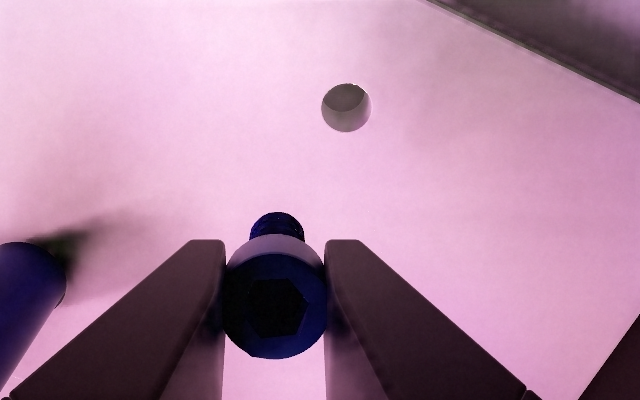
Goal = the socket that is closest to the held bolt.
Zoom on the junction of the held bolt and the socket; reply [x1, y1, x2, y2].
[60, 20, 430, 390]
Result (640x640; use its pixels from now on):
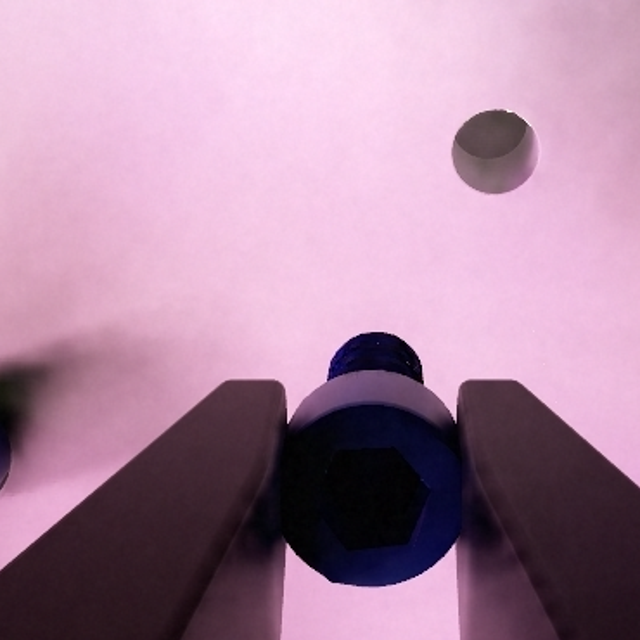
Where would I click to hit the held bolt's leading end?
(375, 375)
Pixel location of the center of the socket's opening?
(495, 152)
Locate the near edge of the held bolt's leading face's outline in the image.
(373, 329)
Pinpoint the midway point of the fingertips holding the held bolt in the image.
(354, 447)
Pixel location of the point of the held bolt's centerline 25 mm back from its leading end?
(368, 476)
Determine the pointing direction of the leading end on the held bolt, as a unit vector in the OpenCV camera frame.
[-0.04, -0.22, 0.97]
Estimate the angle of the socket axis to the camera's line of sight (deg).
15°
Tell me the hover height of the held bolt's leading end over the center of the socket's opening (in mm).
28 mm
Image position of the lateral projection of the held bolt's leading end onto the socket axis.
(514, 239)
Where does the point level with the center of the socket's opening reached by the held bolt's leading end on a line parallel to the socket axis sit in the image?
(385, 264)
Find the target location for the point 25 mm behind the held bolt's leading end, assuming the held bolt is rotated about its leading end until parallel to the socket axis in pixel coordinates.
(362, 532)
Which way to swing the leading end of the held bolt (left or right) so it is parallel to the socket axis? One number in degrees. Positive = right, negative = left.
1
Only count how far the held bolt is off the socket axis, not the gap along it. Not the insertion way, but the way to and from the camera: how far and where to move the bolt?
12 mm closer to the camera
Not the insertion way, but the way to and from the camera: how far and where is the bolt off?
12 mm too far from the camera
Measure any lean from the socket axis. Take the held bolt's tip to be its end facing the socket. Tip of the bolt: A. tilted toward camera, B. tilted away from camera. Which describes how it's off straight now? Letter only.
B
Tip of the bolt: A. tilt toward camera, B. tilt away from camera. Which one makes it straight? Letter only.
A
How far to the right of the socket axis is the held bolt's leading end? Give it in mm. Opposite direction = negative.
-12
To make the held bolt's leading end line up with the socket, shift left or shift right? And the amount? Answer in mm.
Right, 12 mm
